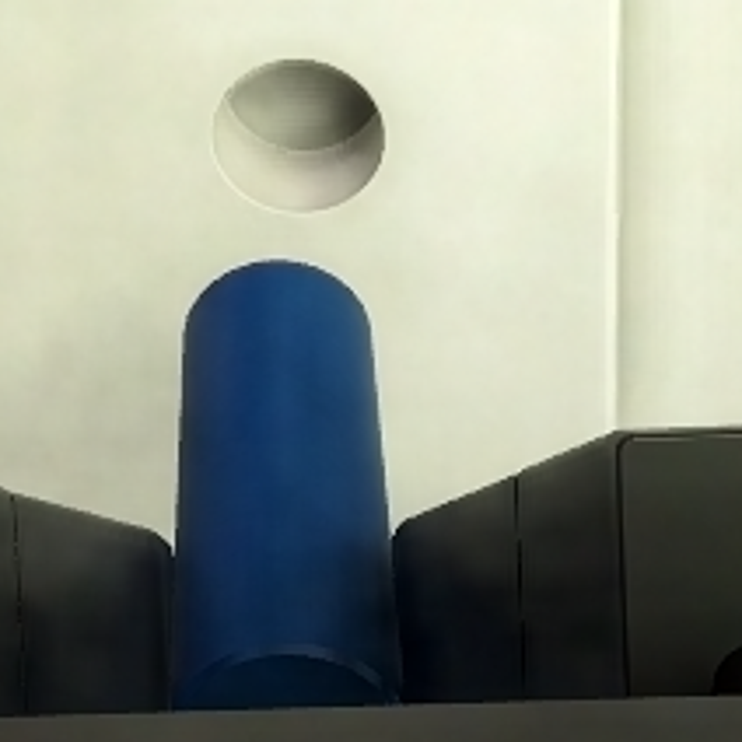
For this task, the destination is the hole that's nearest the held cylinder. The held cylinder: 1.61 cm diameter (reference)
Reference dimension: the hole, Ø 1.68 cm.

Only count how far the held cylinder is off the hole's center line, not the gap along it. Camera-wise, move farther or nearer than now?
Nearer
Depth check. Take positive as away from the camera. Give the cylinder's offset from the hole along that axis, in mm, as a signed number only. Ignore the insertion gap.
+2.1
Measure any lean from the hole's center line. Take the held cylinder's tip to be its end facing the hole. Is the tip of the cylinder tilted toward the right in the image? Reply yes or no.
no
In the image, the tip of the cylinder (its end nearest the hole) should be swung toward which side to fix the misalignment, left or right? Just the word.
right
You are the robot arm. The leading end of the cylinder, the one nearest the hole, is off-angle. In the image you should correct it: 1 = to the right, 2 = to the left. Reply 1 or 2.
1
